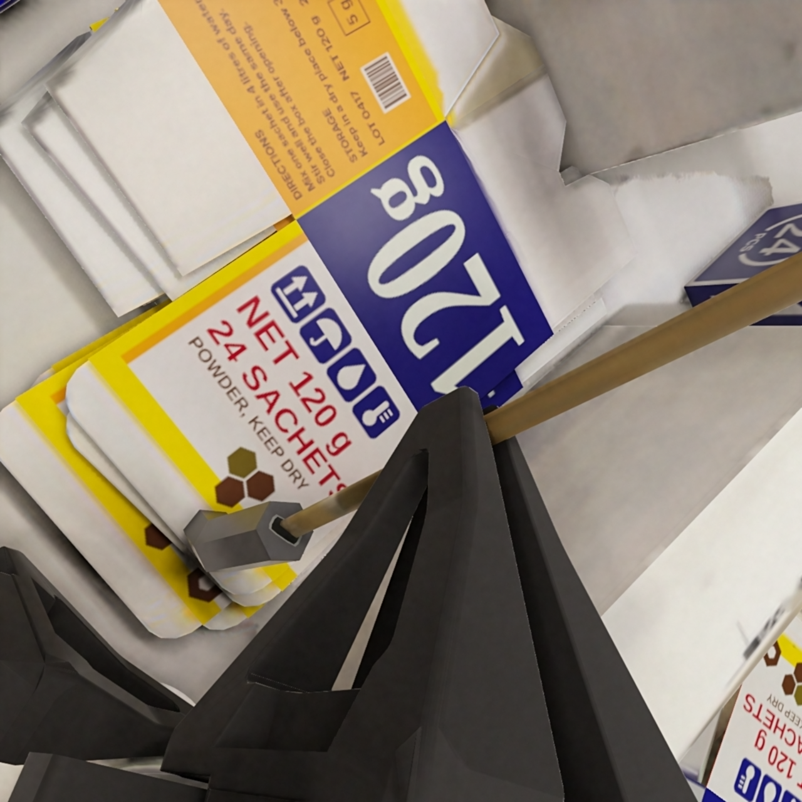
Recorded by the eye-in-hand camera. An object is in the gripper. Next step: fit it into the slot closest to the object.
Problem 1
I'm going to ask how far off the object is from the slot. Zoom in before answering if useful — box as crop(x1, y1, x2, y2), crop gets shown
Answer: crop(240, 470, 350, 580)
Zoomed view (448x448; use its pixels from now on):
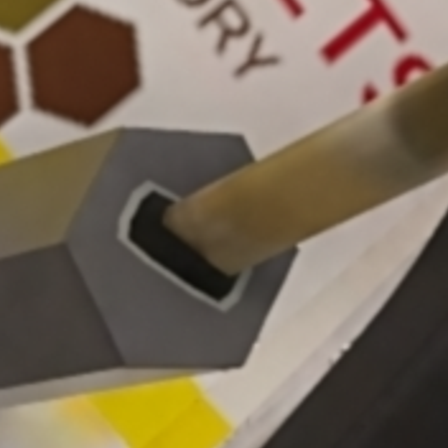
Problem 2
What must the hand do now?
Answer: Tilt the object's back end 7° toward the bottom of the picture and 2° nearer to the camera, pivoting on its leading end. Roll it 5° anticlockwise, as seen from its back end. Then push it straight in.
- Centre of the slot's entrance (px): (186, 246)
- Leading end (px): (201, 240)
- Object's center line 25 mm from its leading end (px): (422, 131)
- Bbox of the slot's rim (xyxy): [128, 190, 242, 301]
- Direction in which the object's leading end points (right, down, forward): [-0.63, 0.39, 0.67]
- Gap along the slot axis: 1.1 mm
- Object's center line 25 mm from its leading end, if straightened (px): (423, 187)
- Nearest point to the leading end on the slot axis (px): (195, 244)
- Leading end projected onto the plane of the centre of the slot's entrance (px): (193, 242)
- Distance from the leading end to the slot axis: 0.6 mm
